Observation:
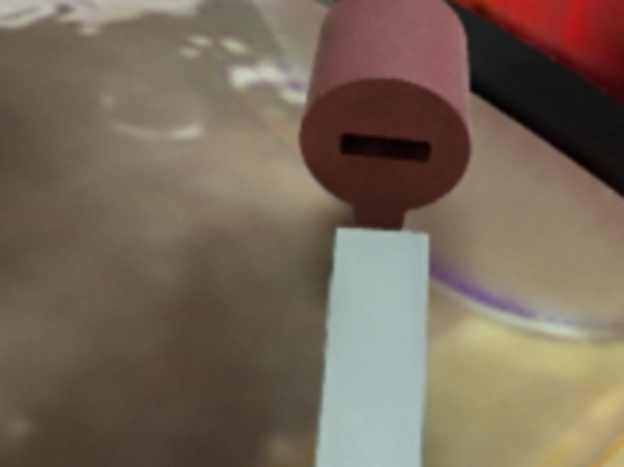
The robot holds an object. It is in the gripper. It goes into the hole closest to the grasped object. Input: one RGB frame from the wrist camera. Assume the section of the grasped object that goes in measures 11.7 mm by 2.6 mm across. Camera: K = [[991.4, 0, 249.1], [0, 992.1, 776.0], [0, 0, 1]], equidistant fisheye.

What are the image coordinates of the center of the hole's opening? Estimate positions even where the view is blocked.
[385, 147]
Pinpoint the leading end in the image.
[380, 234]
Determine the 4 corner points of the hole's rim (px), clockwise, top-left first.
[340, 133], [431, 142], [428, 162], [339, 154]
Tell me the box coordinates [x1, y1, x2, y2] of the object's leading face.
[333, 225, 428, 245]
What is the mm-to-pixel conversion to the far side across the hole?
5.6
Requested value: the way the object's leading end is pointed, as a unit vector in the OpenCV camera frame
[0.10, -0.97, 0.20]
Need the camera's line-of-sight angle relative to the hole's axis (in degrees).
32°
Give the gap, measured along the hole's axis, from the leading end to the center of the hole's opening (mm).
24.6 mm
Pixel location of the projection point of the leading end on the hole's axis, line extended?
[376, 247]
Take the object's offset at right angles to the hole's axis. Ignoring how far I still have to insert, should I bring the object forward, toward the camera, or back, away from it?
I should bring it back.
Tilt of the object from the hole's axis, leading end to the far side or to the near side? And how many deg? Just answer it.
near side, 9°
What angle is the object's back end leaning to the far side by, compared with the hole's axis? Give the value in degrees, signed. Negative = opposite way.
9
